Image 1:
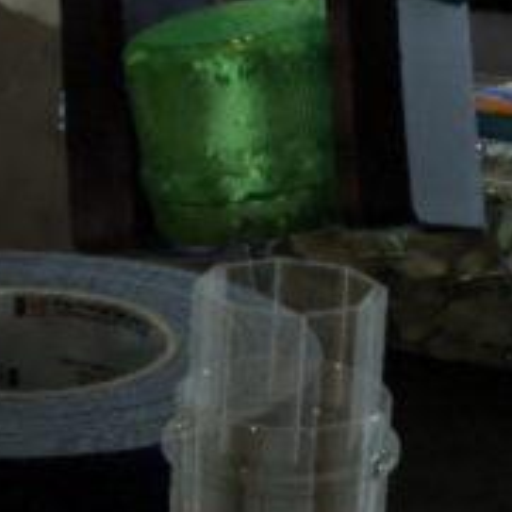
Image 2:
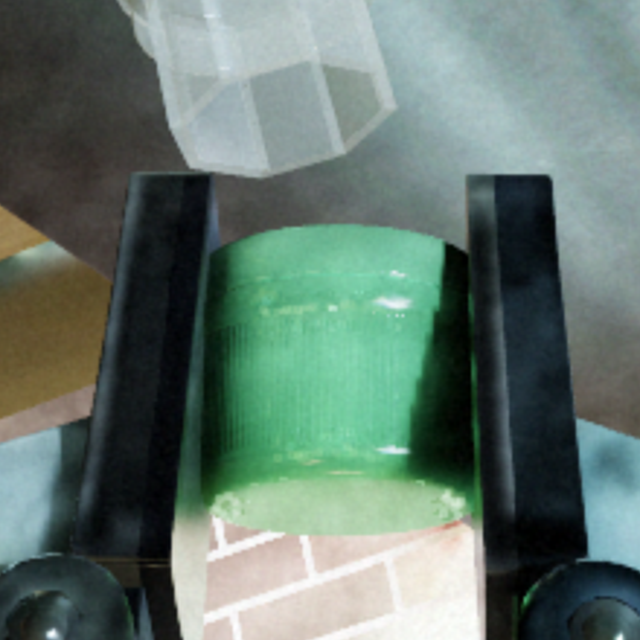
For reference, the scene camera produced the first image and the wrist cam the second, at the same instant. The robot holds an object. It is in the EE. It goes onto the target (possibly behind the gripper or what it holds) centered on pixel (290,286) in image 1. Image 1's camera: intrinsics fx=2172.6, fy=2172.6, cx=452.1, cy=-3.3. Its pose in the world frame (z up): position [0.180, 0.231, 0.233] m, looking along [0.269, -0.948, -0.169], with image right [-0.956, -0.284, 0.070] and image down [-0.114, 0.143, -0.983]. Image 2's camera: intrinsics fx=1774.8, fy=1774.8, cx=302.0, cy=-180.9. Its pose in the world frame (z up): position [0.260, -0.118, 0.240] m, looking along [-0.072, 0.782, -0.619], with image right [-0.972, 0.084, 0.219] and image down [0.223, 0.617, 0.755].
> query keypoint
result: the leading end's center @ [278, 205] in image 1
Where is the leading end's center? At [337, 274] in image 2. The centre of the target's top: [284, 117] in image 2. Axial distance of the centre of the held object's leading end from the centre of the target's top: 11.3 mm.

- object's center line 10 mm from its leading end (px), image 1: [260, 111]
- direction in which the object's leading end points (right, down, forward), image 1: [0.17, 0.97, 0.18]
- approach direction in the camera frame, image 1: [-0.07, 0.98, 0.17]
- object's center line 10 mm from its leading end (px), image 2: [339, 388]
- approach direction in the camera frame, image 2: [-0.22, -0.75, 0.62]
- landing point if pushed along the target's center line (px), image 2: [309, 162]
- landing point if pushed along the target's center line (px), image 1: [272, 312]

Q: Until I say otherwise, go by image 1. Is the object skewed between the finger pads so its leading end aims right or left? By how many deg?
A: 1.0° left

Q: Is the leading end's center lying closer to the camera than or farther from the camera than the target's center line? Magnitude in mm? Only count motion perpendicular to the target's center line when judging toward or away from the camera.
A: 9 mm closer

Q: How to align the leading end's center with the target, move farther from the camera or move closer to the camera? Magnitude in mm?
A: 9 mm farther

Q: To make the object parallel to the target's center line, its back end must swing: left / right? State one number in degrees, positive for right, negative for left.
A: +14.0

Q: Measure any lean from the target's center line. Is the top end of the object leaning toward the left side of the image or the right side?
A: Left side

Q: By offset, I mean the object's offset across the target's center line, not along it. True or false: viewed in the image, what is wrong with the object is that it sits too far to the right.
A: False

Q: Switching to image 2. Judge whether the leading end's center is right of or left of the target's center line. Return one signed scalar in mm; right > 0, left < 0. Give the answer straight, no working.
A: +1
